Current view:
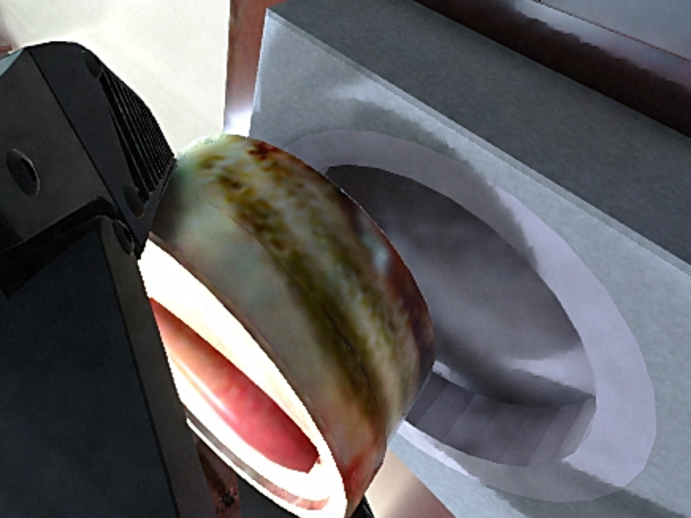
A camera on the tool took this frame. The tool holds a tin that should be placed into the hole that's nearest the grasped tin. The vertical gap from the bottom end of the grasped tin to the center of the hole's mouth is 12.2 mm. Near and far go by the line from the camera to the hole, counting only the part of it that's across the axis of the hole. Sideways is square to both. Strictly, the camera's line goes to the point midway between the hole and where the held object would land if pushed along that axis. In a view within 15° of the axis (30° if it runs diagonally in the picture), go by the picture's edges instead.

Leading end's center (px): (284, 269)
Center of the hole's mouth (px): (398, 315)
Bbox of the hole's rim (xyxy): [277, 164, 594, 465]
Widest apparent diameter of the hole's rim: 387 px
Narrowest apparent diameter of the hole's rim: 204 px
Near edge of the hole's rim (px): (509, 242)
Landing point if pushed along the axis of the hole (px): (316, 243)
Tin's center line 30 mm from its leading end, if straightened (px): (187, 346)
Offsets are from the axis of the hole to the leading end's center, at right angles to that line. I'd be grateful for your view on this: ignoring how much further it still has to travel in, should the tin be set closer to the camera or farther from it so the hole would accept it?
closer
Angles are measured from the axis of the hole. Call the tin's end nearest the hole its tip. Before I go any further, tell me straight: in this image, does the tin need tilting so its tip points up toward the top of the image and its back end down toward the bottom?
No
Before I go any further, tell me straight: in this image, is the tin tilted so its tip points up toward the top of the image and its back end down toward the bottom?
Yes
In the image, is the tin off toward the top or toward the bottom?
Top
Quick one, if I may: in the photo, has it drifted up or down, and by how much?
Up, 25.0 mm
